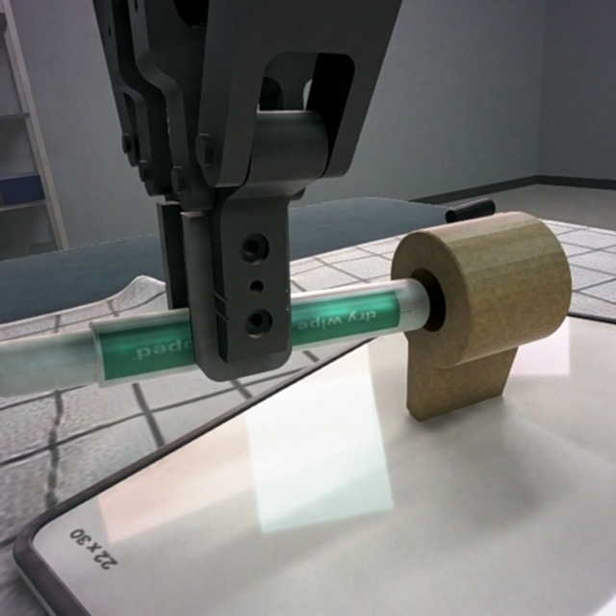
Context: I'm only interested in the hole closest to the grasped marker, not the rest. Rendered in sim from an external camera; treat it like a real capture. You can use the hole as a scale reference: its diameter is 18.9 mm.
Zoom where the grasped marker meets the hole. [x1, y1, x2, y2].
[230, 200, 470, 440]
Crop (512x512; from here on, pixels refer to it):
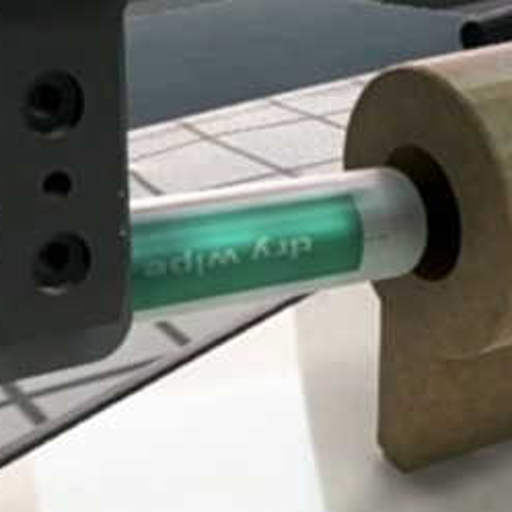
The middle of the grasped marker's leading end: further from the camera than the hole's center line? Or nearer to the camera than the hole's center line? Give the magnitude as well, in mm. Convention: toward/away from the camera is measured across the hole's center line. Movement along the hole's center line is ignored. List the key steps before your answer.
Leading end at (396, 220), hole at (418, 213)
Gap along the axis ≈ 1.2 mm
Pushed straight in, it lands at (403, 218)
Its miss has a component of 16.1 px further from the camera
Scale that way ≈ 3.91 px/mm
Offset = 16.1 / 3.91 = 4.1 mm
So: further, 4.1 mm
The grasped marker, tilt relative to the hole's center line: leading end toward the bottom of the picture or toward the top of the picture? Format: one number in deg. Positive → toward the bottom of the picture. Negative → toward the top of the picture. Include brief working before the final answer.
Leading end at (396, 220)
30 mm back along its center line: (204, 251)
If it were straight, that would be at (197, 269)
The difference has a component of 15.6 px toward the top of the picture
At about 7.88 px/mm, that's 15.6 / 7.88 = 2.0 mm
Its back end leans asin(2.0 / 30) = 4° that way, so its leading end points toward the bottom of the picture
So: 4
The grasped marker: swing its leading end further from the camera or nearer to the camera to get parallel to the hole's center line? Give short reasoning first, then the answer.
Leading end at (396, 220)
30 mm back along its center line: (204, 251)
If it were straight, that would be at (197, 269)
The difference has a component of 9.8 px nearer to the camera
At about 2.85 px/mm, that's 9.8 / 2.85 = 3.4 mm
Its back end leans asin(3.4 / 30) = 7° that way, so its leading end points further from the camera
So: nearer
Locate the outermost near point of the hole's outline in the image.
(457, 203)
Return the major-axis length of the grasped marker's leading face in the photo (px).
109 px
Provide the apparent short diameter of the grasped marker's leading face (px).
67 px
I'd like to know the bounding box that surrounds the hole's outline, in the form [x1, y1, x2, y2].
[380, 144, 461, 282]
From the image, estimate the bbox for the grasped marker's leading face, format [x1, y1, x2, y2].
[363, 165, 431, 274]
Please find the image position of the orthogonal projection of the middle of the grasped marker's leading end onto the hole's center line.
(411, 215)
